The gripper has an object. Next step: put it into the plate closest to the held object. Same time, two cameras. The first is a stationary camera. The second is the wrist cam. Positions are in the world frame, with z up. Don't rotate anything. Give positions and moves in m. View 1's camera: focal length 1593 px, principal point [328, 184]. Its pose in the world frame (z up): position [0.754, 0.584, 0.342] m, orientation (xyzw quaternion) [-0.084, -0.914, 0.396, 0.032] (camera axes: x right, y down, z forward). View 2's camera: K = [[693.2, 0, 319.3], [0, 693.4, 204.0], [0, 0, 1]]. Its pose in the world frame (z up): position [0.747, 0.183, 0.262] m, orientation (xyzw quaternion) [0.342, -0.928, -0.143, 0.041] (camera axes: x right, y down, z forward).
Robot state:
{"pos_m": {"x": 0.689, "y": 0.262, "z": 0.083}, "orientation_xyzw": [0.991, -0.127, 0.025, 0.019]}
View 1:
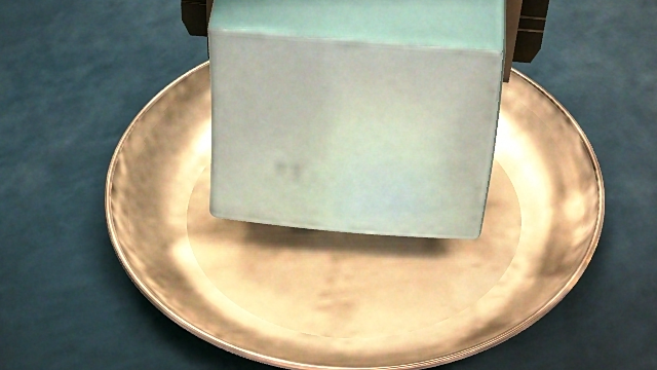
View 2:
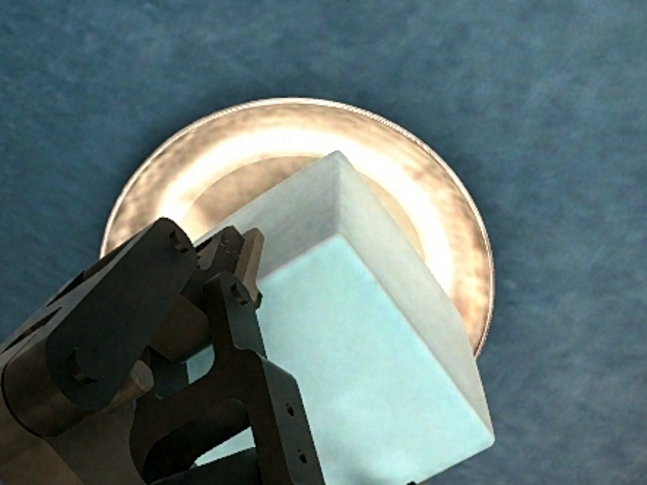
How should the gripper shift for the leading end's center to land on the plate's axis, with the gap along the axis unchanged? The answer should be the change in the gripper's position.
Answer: {"x": 0.001, "y": 0.010, "z": 0.000}
